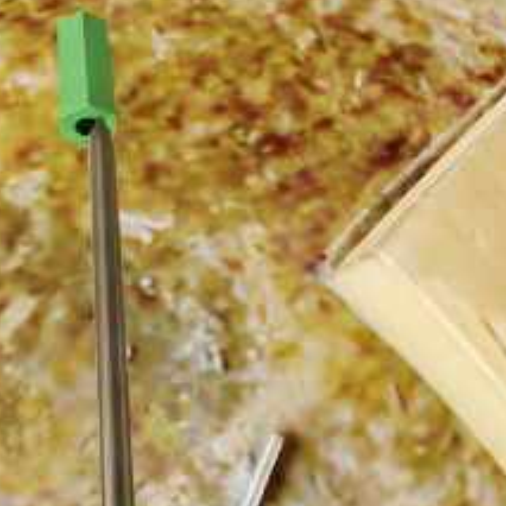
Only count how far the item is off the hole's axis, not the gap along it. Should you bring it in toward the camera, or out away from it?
Out away from it
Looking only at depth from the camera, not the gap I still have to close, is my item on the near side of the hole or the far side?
It's on the near side.
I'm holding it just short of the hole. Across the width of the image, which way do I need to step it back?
To the left.
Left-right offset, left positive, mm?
-2.8 mm
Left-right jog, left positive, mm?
2.8 mm
